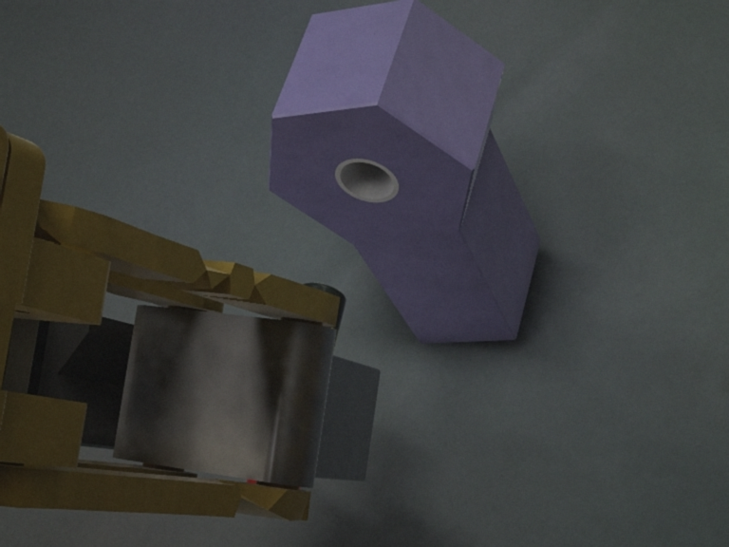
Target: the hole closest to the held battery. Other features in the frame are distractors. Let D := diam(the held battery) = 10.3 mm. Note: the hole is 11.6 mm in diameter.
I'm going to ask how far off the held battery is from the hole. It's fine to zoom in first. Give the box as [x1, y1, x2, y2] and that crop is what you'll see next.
[230, 130, 470, 370]
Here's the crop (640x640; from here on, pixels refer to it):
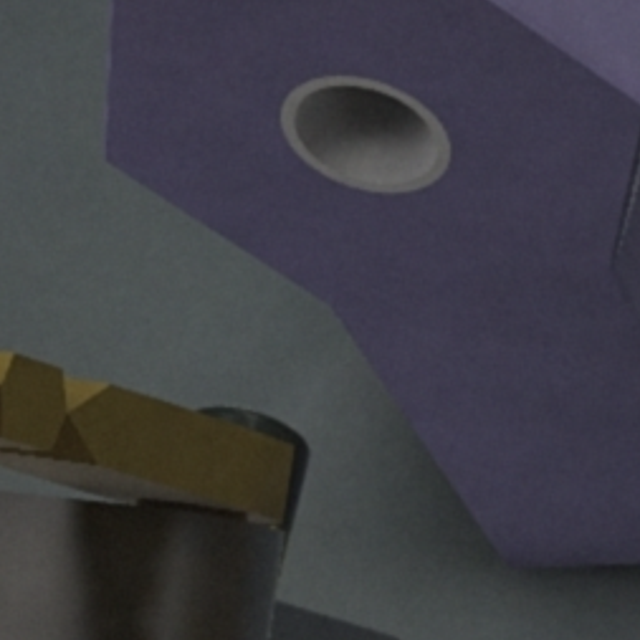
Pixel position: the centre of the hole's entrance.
(365,135)
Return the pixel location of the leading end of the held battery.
(248,423)
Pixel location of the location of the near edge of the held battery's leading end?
(258,396)
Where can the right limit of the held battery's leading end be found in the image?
(313,441)
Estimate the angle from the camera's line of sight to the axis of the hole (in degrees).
52°
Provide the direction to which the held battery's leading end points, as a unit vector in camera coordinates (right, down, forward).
[0.21, -0.88, 0.43]
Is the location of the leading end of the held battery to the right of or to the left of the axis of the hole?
left
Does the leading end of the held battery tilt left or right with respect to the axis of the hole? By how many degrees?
left, 4°
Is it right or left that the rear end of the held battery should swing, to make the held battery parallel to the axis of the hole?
left
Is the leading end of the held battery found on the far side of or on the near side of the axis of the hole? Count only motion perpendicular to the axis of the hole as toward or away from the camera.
far side
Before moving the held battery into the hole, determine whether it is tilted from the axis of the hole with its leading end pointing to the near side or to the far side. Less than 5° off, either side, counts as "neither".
near side
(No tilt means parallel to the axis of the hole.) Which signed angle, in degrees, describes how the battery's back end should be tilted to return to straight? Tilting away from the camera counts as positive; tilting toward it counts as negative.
-9°
